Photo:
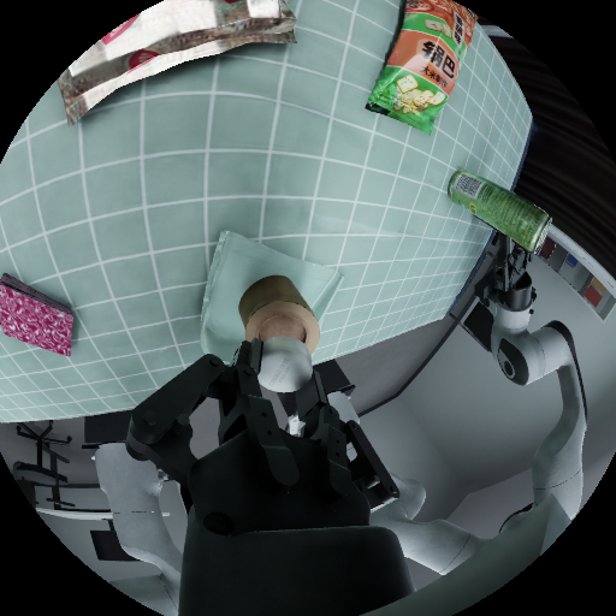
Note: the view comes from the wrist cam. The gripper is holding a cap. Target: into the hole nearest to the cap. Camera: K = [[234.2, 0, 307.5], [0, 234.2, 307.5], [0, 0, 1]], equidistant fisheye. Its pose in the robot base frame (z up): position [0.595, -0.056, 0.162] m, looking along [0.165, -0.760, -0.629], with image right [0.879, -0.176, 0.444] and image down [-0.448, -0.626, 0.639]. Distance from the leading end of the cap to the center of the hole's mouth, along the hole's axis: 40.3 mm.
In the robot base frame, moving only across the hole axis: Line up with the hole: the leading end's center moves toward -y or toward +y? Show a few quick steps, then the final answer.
Move to the right ≈ 0.1 mm, along [0.91, -0.24, 0.35]
Move away from the viewer ≈ 3.0 mm, along [-0.37, -0.86, 0.36]
y: 0.1 × -0.24 + 3.0 × -0.86 = -2.6 mm
Answer: -y
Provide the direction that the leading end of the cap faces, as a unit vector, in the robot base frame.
[0.32, -0.38, -0.87]
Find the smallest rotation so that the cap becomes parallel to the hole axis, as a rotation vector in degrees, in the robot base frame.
[-4, 6, -4]
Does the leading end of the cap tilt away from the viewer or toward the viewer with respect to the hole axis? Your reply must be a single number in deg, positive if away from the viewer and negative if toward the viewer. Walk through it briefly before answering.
Leading end at (283, 358)
10 mm back along its center line: (282, 368)
If it were straight, that would be at (283, 366)
The difference has a component of 1.3 px away from the viewer
At about 1.15 px/mm, that's 1.3 / 1.15 = 1.1 mm
Its back end leans asin(1.1 / 10) = 6° that way, so its leading end points toward the viewer
Answer: -6
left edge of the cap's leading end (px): (255, 358)
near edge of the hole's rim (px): (281, 314)
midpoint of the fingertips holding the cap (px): (280, 368)
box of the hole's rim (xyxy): [258, 314, 306, 356]
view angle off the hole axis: 28 degrees
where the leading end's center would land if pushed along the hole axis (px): (282, 333)
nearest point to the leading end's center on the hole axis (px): (283, 362)
